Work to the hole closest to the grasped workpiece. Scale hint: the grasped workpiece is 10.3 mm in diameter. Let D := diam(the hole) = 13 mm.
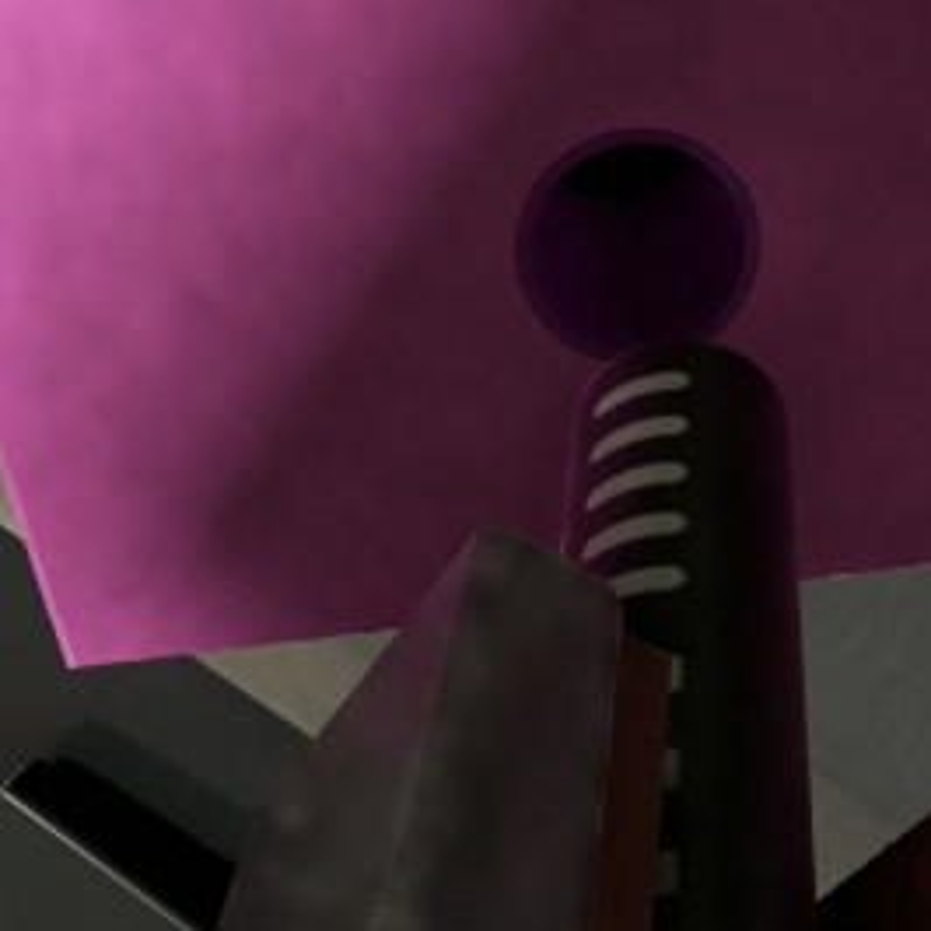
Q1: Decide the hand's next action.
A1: Swing the grasped workpiece's back end 6 degrees to the right and 6 degrees toward the viewer, pivoting on its leading end. Shift the grasped workpiece 2 mm away from the viewer. Then slide it straight in.
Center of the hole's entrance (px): [638, 251]
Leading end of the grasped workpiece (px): [681, 427]
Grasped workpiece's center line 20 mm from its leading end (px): [674, 709]
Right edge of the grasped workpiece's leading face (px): [790, 414]
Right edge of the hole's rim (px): [745, 231]
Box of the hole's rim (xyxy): [529, 143, 746, 351]
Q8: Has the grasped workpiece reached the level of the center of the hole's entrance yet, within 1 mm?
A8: No
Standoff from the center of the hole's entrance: 28 mm
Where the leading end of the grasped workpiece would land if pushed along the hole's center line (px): [644, 217]
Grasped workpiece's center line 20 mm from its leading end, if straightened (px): [723, 662]
